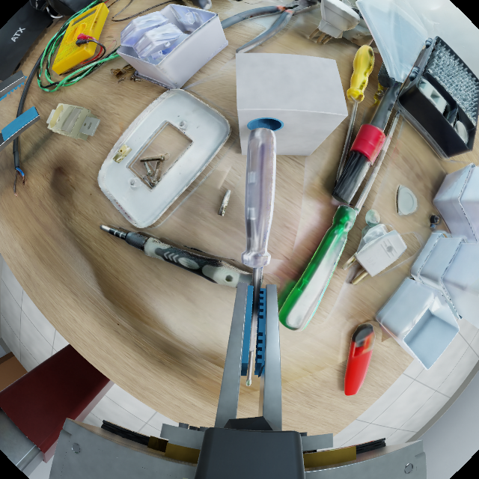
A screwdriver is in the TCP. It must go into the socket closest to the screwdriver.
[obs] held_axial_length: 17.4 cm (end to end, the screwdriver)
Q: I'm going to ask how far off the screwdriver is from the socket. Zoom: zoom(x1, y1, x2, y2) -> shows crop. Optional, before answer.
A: zoom(200, 70, 360, 230)
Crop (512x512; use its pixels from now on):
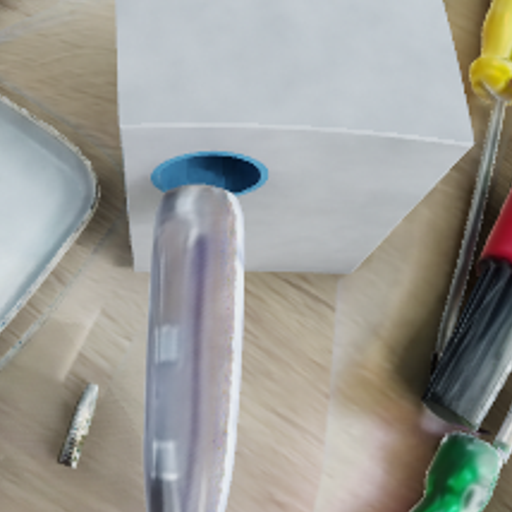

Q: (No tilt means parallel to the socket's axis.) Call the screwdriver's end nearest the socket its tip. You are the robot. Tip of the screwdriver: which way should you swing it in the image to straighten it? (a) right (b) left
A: b

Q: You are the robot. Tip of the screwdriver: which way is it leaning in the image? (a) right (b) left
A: a

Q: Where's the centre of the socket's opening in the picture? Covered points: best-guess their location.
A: (209, 177)

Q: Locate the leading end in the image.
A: (199, 194)

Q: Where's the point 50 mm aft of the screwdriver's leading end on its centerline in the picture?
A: (189, 455)

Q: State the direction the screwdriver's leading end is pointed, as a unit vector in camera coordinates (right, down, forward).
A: [0.05, -0.99, -0.09]

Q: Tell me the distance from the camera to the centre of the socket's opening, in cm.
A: 13.9 cm

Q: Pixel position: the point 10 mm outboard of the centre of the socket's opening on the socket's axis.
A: (212, 224)

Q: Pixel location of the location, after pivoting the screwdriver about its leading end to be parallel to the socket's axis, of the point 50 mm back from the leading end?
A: (210, 455)

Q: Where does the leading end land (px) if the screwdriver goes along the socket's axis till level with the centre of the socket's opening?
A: (198, 177)
